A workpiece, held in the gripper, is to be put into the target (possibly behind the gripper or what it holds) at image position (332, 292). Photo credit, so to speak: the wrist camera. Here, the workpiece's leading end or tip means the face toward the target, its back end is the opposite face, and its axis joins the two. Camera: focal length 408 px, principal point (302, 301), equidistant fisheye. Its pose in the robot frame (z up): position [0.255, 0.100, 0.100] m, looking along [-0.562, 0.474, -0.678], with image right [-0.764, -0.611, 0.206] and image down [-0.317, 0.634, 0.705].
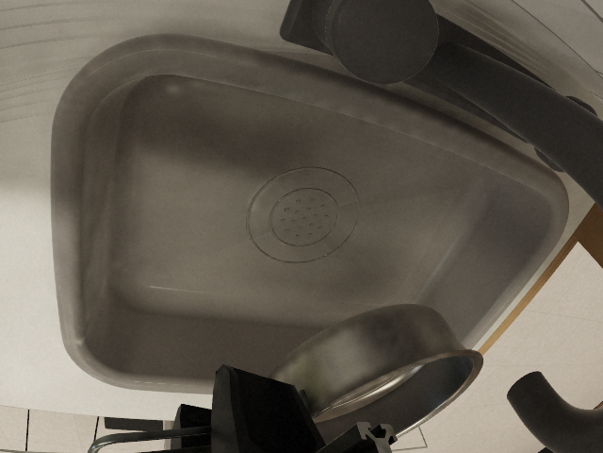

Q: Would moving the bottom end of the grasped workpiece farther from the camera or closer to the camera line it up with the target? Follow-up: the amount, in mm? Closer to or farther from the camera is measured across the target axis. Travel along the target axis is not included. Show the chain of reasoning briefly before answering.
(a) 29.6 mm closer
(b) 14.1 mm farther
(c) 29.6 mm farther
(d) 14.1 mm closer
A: Leading end at (351, 366), target at (332, 292)
Gap along the axis ≈ 32.1 mm
Pushed straight in, it lands at (333, 312)
Its miss has a component of 19.8 px farther from the camera
Scale that way ≈ 1.4 px/mm
Offset = 19.8 / 1.4 = 14.1 mm
Answer: d
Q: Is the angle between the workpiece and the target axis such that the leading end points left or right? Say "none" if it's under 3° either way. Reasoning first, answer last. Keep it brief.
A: Leading end at (351, 366)
20 mm back along its center line: (371, 405)
If it were straight, that would be at (365, 404)
The difference has a component of 6.0 px right
At about 2.42 px/mm, that's 6.0 / 2.42 = 2.5 mm
Its back end leans asin(2.5 / 20) = 7° that way, so its leading end points left
Answer: left
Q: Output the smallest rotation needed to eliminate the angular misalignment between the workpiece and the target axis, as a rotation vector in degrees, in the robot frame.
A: [-1, 12, 0]
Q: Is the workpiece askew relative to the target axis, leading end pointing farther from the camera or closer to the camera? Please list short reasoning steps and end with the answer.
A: Leading end at (351, 366)
20 mm back along its center line: (371, 405)
If it were straight, that would be at (365, 404)
The difference has a component of 3.3 px farther from the camera
At about 1.05 px/mm, that's 3.3 / 1.05 = 3.1 mm
Its back end leans asin(3.1 / 20) = 9° that way, so its leading end points closer to the camera
Answer: closer
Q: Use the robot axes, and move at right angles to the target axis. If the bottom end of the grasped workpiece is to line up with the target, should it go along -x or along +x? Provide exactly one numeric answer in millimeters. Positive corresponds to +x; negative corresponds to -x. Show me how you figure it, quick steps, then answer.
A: Move right ≈ 2.8 mm, along [-0.57, -0.82, 0.00]
Move farther from the camera ≈ -14.2 mm, along [-0.82, 0.57, 0.00]
x: 2.8 × -0.57 + -14.2 × -0.82 = 10.0 mm
Answer: 10.0
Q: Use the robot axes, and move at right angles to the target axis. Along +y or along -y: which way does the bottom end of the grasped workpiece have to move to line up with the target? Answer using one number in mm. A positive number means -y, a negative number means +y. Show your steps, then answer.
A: Move right ≈ 2.8 mm, along [-0.57, -0.82, 0.00]
Move farther from the camera ≈ -14.2 mm, along [-0.82, 0.57, 0.00]
y: 2.8 × -0.82 + -14.2 × 0.57 = -10.4 mm
Answer: 10.4
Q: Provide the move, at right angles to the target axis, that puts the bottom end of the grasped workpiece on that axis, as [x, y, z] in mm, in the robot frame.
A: [10.1, -10.4, 0.0]
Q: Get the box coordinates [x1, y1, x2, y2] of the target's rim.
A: [81, 53, 576, 390]
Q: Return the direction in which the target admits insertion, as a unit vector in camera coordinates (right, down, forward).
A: [-0.21, -0.71, 0.68]
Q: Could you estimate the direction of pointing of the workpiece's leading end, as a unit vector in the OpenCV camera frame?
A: [-0.36, -0.75, 0.56]
